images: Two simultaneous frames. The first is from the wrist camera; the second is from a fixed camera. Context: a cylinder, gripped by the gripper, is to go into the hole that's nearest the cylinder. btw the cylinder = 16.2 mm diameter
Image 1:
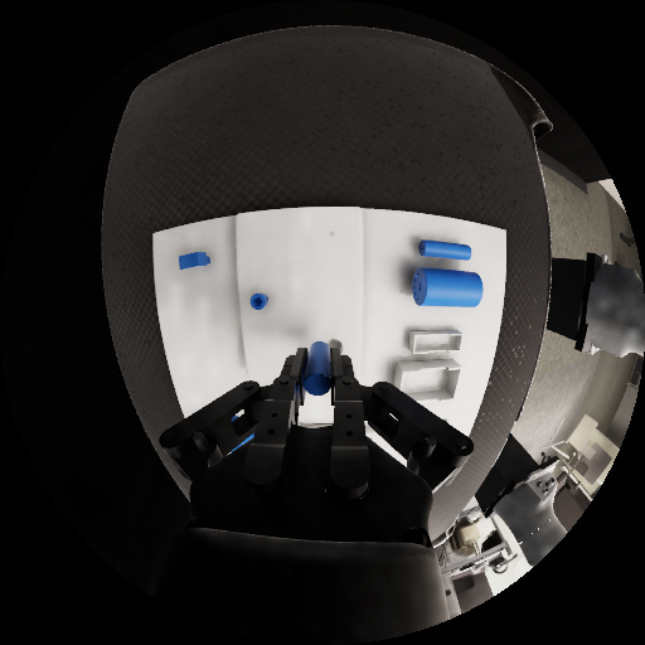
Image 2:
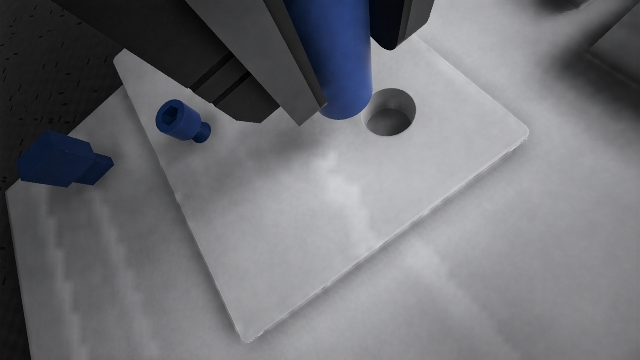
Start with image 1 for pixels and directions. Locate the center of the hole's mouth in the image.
[333, 348]
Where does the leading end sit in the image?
[319, 350]
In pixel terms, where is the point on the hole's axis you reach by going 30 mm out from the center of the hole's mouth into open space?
[334, 362]
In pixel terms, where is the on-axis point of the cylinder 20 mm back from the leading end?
[318, 362]
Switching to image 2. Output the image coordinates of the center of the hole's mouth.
[387, 111]
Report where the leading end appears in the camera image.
[341, 91]
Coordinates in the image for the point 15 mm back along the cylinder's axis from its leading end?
[330, 53]
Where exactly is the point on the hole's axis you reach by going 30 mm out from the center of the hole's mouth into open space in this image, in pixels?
[386, 42]
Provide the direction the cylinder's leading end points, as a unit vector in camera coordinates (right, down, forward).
[0.24, 0.17, 0.96]
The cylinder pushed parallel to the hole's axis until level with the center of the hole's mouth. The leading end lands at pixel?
[351, 121]
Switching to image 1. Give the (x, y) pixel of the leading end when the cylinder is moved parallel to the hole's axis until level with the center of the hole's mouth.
[320, 342]
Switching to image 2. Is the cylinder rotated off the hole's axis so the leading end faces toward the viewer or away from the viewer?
Away
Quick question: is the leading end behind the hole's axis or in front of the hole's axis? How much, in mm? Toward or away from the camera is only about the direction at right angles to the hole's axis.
In front, 1 mm
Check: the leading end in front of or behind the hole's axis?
In front
